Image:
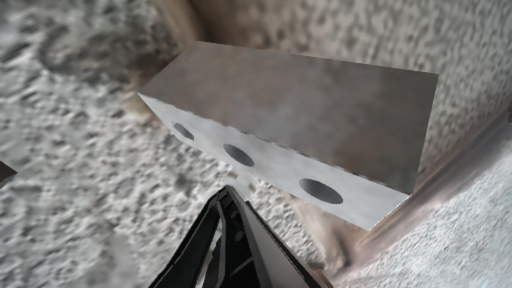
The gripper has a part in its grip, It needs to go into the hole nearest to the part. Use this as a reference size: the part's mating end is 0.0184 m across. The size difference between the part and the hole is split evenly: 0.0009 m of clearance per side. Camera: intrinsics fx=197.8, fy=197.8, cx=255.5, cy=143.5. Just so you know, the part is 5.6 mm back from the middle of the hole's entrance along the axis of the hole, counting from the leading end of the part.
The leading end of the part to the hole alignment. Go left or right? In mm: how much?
9 mm left

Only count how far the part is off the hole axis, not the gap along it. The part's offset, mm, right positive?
9 mm
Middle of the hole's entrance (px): (238, 155)
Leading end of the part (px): (246, 174)
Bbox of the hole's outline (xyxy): [223, 143, 254, 166]
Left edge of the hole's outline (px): (223, 145)
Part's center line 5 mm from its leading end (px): (241, 182)
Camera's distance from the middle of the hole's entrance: 10.9 cm
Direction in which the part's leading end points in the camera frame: [0.50, -0.77, 0.39]
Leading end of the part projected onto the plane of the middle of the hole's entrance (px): (251, 166)
